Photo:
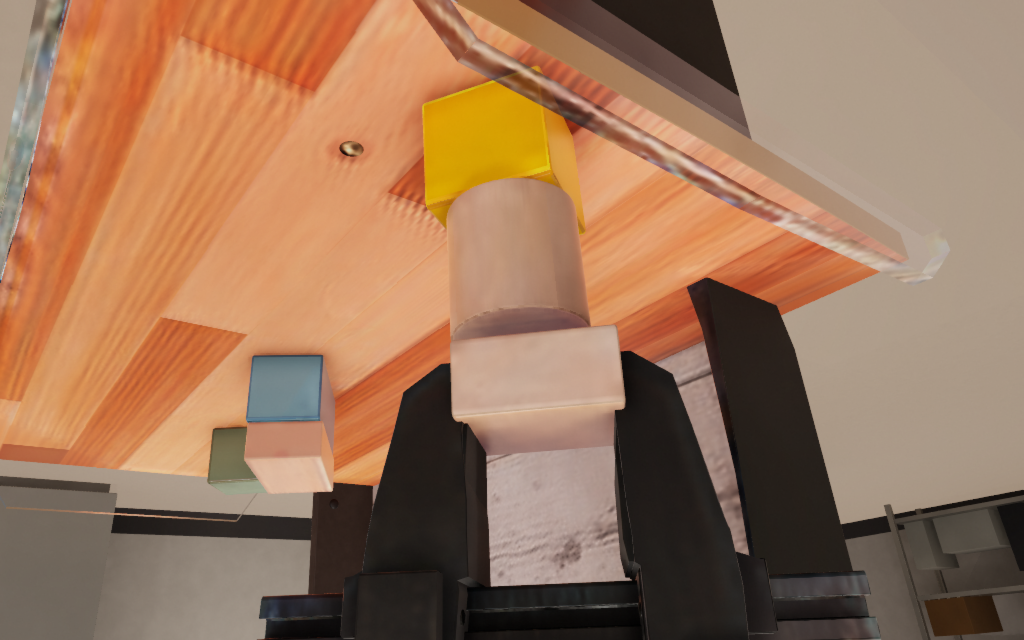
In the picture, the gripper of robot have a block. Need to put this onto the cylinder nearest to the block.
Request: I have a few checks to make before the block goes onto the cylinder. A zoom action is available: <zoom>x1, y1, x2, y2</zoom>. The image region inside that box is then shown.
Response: <zoom>370, 140, 730, 500</zoom>
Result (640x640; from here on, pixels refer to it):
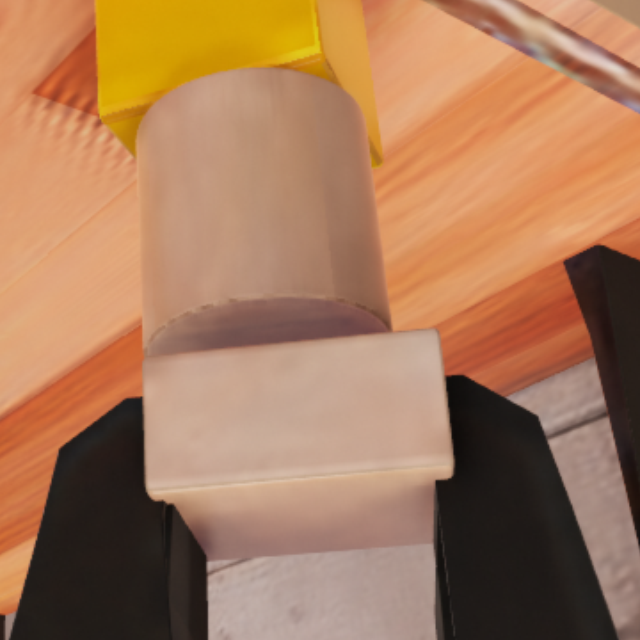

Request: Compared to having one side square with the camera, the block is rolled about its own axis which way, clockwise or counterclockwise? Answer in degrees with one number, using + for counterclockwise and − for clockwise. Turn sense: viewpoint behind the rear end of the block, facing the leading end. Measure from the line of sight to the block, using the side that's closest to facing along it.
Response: 4

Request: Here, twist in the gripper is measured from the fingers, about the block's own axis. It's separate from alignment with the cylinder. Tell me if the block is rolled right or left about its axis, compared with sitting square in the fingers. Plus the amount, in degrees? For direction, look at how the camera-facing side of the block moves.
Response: Left, 1 degree

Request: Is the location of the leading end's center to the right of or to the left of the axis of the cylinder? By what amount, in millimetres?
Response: Right, 3 mm

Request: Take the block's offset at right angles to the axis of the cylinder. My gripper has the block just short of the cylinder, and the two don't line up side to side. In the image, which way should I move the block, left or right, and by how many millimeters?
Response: Left, 3 mm

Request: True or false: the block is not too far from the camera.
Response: True

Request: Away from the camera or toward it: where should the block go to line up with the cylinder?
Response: Away from it

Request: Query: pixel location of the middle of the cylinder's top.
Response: (268, 352)

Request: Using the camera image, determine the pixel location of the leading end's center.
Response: (302, 390)

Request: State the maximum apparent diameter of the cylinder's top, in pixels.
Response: 250 px

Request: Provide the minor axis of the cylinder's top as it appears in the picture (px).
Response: 101 px

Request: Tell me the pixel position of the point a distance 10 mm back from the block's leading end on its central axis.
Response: (307, 478)

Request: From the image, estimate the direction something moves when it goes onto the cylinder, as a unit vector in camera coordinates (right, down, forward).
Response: [-0.07, -0.90, 0.43]

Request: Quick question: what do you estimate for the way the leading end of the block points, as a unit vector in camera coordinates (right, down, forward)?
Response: [-0.05, -0.91, 0.42]

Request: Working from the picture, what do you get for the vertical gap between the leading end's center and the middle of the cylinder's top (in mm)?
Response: 7 mm
